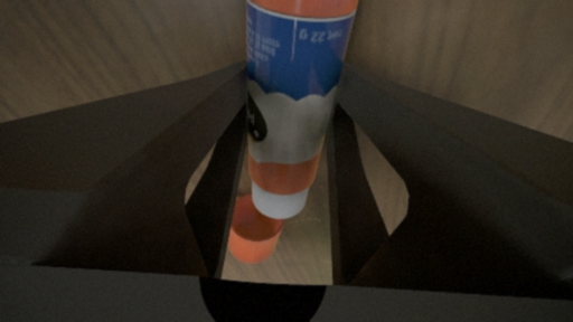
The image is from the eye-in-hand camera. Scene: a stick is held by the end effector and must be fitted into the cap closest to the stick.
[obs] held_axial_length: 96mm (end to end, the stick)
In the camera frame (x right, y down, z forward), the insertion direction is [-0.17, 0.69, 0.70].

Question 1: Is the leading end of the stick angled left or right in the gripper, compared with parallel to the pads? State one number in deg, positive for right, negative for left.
0

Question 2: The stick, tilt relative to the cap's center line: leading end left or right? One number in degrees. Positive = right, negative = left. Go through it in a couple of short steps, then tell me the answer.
Leading end at x=279, y=195
50 mm back along its center line: x=290, y=100
If it were straight, that would be at x=303, y=102
The difference has a component of 13.0 px left
At about 3.13 px/mm, that's 13.0 / 3.13 = 4.2 mm
Its back end leans asin(4.2 / 50) = 5° that way, so its leading end points right
=> 5

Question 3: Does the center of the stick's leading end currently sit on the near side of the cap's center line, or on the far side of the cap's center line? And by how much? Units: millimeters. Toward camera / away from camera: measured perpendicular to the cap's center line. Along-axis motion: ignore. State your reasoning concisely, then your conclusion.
Leading end at x=279, y=195, cap at x=256, y=215
Gap along the axis ≈ 15.6 mm
Pushed straight in, it lands at x=274, y=214
Its miss has a component of 4.2 px to the far side
Scale that way ≈ 1.76 px/mm
Offset = 4.2 / 1.76 = 2.4 mm
=> 2.4 mm to the far side
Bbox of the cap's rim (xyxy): [229, 194, 282, 239]
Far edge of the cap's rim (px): x=261, y=194
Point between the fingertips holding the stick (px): x=291, y=79
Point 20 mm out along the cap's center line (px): x=260, y=190
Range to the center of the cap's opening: 13.4 cm
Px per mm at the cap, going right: 2.1
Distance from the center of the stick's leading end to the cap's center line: 8.8 mm
